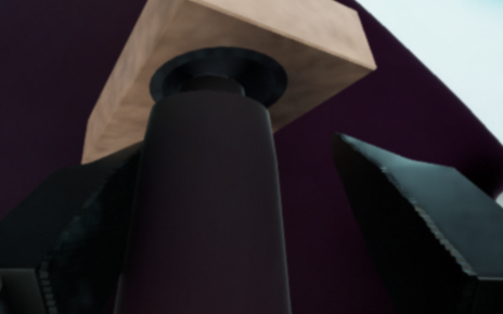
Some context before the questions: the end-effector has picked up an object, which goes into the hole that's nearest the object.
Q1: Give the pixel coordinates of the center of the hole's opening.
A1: (218, 90)

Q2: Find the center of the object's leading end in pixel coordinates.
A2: (210, 89)

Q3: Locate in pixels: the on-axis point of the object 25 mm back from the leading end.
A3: (208, 176)

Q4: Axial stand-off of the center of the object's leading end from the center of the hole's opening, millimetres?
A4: 3.0 mm

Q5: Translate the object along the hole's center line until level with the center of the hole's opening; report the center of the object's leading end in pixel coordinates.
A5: (210, 80)

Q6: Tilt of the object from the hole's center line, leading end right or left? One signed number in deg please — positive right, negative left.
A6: +4.1

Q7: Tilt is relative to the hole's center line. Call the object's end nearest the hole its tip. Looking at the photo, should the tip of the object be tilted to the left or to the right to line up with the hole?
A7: To the left.

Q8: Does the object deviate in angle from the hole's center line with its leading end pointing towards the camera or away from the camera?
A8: towards

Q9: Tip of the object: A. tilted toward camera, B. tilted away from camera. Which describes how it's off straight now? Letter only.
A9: A

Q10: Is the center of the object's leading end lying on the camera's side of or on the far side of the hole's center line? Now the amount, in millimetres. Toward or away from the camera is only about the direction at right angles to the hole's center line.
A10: 5.8 mm to the camera's side

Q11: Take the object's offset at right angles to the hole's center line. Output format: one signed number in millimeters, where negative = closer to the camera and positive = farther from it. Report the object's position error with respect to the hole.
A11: -5.8
